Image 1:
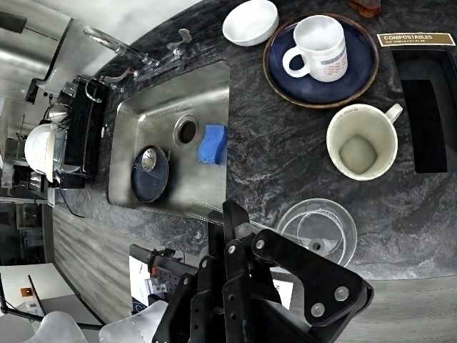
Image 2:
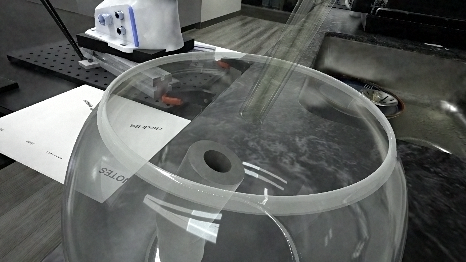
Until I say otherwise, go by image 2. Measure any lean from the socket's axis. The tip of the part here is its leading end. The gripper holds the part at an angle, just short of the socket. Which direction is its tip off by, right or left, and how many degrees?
Right, 2.3 degrees

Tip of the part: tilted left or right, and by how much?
Right by 2.3°

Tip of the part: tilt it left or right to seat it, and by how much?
Left by 2.3°

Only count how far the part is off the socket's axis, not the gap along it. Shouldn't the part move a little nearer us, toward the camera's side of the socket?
Yes

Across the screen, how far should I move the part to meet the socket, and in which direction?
1.8 mm to the left

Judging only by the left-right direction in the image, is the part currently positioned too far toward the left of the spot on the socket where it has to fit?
No

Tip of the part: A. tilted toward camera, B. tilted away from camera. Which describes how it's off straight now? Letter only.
A

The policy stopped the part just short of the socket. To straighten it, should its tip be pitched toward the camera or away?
Its tip should be pitched away from the camera.
